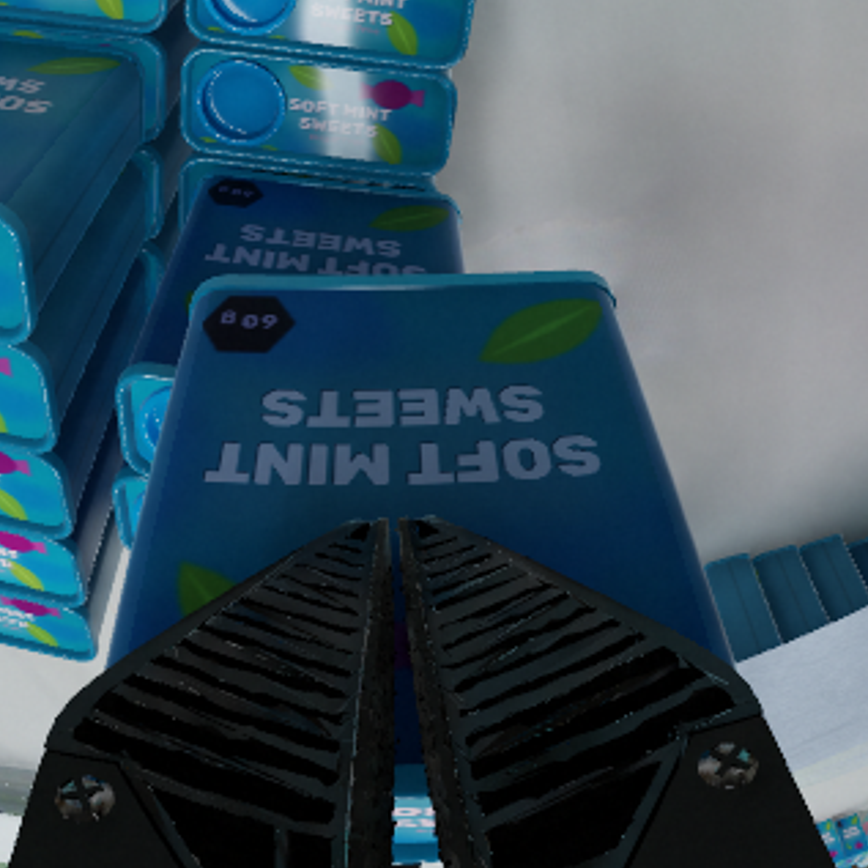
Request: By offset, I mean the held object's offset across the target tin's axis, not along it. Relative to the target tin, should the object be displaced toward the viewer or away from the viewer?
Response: Toward the viewer

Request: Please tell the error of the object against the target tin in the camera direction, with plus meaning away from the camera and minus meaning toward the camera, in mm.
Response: +5.8 mm

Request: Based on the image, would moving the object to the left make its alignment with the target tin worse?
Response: No

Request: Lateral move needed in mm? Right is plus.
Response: -24.8 mm

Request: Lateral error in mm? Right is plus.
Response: 24.8 mm

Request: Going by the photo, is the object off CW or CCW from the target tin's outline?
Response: It's off 8° CCW.

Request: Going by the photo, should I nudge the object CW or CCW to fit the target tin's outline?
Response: Nudge it 8° CW.

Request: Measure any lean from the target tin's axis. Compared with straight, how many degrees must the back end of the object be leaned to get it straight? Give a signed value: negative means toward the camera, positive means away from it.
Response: -3°
